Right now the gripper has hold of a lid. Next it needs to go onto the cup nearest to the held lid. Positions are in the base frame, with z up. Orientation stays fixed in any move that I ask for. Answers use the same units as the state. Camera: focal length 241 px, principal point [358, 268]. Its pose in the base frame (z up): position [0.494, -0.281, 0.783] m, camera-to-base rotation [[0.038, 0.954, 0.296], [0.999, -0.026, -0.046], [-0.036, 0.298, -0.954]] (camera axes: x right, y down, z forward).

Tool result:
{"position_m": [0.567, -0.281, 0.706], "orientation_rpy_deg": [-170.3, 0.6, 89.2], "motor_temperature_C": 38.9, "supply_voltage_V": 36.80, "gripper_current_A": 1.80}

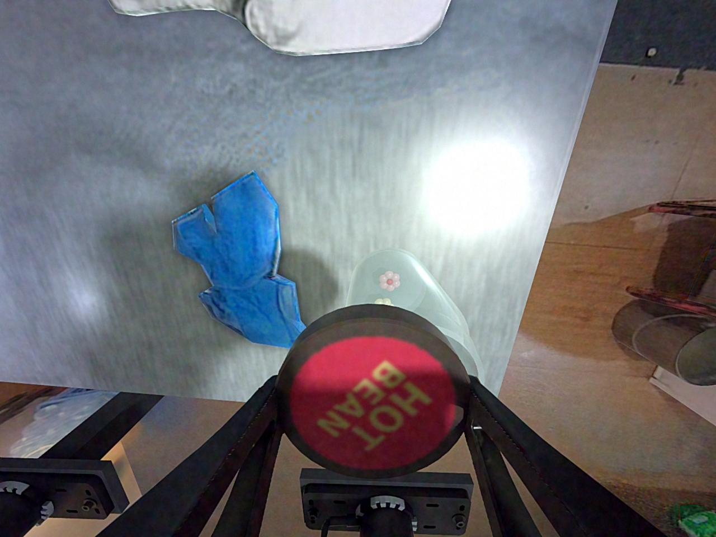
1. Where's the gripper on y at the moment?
-0.281 m
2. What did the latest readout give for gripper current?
1.80 A
